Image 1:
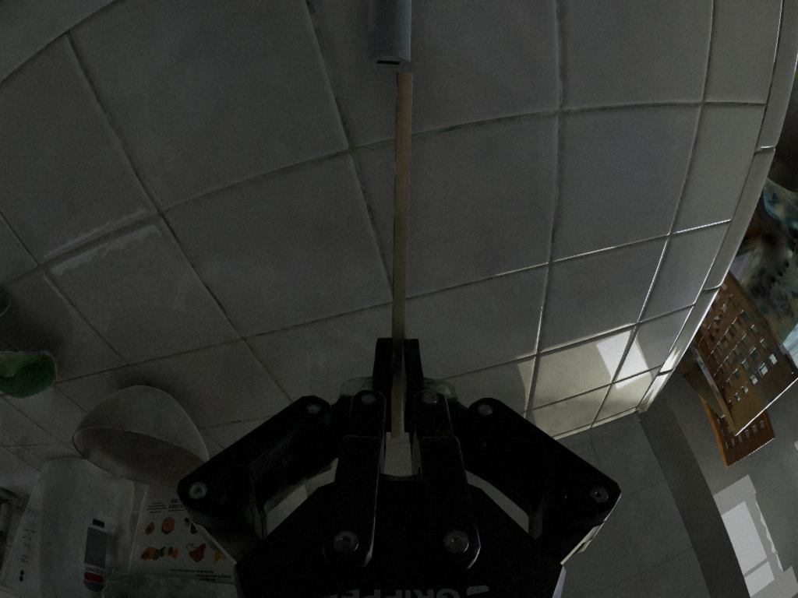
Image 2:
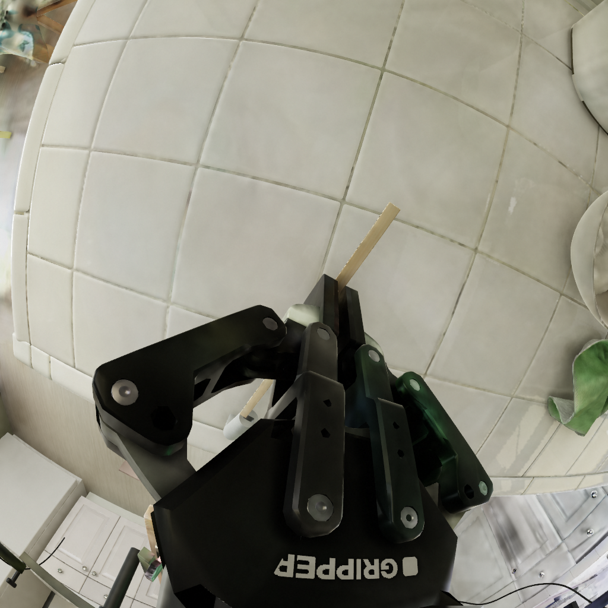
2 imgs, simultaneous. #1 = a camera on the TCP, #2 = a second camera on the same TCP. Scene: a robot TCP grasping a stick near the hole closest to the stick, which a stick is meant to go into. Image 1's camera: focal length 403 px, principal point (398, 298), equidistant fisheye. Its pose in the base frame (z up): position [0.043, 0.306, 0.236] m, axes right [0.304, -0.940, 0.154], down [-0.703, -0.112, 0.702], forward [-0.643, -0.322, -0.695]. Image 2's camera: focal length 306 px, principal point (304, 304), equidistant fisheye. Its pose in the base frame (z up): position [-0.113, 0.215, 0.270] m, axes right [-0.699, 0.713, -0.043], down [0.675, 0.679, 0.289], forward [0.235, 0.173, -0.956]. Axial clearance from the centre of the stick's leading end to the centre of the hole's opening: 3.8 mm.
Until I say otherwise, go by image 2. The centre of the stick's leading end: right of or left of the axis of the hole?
Left
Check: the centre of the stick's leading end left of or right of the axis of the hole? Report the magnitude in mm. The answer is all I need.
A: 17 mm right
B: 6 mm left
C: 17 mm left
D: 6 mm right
B
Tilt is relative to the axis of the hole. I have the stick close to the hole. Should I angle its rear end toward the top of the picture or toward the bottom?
Bottom
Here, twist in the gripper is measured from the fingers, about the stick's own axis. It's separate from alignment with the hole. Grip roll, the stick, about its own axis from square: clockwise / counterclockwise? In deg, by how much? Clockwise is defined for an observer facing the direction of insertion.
Can't tell exactly from this view: probably between 33° clockwise and 1° counterclockwise. I'd look again from closer, or from another side.
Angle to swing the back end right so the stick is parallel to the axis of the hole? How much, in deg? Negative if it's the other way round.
-2
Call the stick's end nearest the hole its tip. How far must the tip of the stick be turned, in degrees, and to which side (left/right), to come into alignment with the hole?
2 degrees, right
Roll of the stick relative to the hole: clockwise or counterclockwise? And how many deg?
Can't tell exactly from this view: somewhere between 17° clockwise and 17° counterclockwise. A closer look or another angle would help.
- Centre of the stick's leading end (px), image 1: (404, 72)
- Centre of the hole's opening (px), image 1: (388, 62)
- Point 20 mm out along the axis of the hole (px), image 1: (387, 116)
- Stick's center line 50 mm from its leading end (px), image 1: (401, 209)
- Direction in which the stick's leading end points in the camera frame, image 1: [0.02, -0.88, -0.47]
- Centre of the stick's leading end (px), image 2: (242, 415)
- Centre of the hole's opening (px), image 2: (248, 418)
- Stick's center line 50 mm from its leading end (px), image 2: (270, 378)
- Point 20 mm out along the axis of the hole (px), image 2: (257, 410)
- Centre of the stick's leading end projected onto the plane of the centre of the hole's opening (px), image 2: (241, 416)
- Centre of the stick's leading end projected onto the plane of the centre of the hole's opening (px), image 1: (404, 62)
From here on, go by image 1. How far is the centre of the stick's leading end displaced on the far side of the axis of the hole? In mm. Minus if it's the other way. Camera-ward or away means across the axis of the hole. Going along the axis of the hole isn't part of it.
-1
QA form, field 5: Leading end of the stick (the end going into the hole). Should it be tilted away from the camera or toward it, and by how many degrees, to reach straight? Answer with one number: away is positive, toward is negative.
12°
